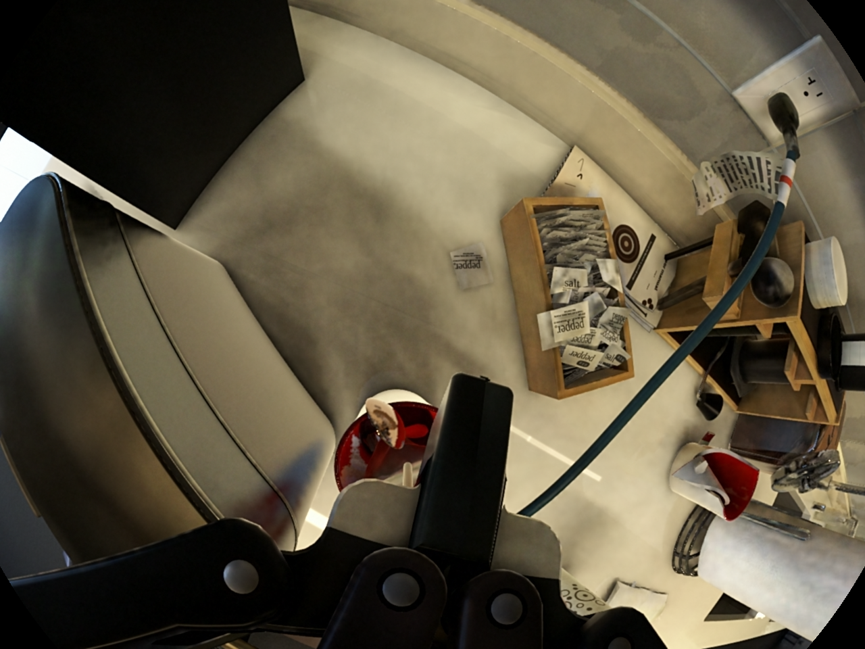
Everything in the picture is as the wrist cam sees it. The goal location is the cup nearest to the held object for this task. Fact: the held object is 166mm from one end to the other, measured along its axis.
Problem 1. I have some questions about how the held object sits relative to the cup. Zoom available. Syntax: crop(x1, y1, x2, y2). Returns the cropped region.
crop(250, 310, 530, 590)
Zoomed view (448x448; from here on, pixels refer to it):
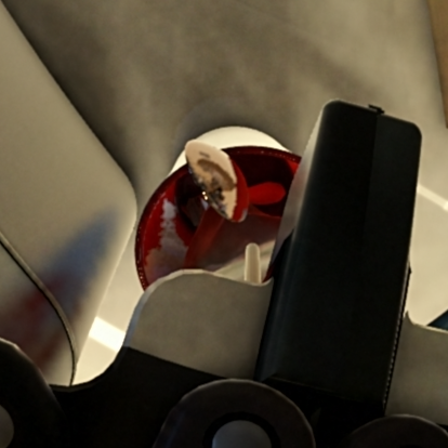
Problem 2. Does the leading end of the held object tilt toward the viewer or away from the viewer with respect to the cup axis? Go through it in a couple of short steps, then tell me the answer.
Leading end at [252, 248]
30 mm back along its center line: [252, 267]
If it were straight, that would be at [260, 280]
The difference has a component of 13.3 px toward the viewer
At about 2.77 px/mm, that's 13.3 / 2.77 = 4.8 mm
Its rear end leans asin(4.8 / 30) = 9° that way, so its leading end points away from the viewer
Answer: away
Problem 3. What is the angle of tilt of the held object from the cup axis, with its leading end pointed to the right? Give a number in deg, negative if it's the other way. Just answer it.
+3
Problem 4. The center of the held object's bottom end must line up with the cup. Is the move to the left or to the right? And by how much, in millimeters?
left, 1.5 mm
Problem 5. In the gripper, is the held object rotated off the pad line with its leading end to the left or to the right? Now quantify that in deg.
left, 2°
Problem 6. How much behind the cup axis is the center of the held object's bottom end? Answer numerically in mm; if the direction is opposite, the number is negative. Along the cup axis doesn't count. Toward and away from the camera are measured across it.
-6.2
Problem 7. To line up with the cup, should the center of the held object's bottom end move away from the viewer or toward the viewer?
away
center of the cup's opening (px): [250, 257]
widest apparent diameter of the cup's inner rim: 214 px
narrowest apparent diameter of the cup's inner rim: 191 px
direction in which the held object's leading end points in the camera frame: [-0.07, 0.20, 0.98]
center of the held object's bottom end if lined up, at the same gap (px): [252, 264]
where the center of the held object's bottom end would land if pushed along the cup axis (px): [251, 242]
